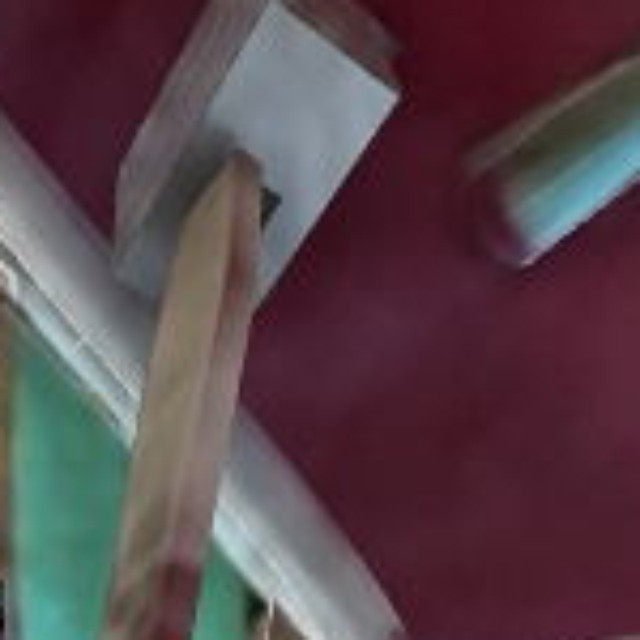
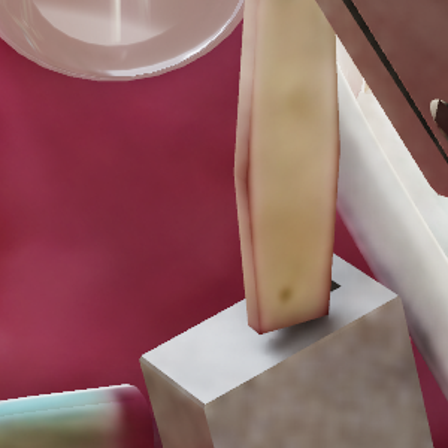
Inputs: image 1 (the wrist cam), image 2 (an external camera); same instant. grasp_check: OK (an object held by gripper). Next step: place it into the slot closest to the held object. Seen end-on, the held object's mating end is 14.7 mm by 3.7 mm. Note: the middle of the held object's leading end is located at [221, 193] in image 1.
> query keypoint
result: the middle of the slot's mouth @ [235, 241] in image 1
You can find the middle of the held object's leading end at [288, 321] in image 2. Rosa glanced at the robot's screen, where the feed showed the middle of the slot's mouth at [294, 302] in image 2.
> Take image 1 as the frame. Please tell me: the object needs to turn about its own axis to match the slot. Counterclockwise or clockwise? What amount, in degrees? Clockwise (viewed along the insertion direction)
counterclockwise, 3 degrees
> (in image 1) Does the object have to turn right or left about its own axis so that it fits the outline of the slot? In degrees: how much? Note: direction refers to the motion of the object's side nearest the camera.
left, 3 degrees
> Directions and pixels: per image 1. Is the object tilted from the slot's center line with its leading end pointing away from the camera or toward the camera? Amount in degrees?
toward, 11 degrees
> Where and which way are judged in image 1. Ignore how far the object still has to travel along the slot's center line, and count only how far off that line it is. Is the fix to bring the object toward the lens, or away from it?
Away from the lens, 6.6 mm.
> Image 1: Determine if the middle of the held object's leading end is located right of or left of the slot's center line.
left
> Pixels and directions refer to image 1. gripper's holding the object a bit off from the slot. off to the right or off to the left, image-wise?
to the left
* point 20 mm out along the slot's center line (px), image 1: [243, 309]
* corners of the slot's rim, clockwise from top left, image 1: [255, 179], [283, 198], [217, 299], [190, 282]
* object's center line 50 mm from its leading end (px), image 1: [171, 474]
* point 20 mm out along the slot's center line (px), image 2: [269, 197]
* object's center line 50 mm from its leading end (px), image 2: [291, 22]
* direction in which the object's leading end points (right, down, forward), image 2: [0.00, 0.92, 0.40]
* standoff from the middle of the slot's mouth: 1.3 mm
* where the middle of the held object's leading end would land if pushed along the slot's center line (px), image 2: [289, 328]
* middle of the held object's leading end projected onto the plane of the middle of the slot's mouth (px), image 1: [221, 189]
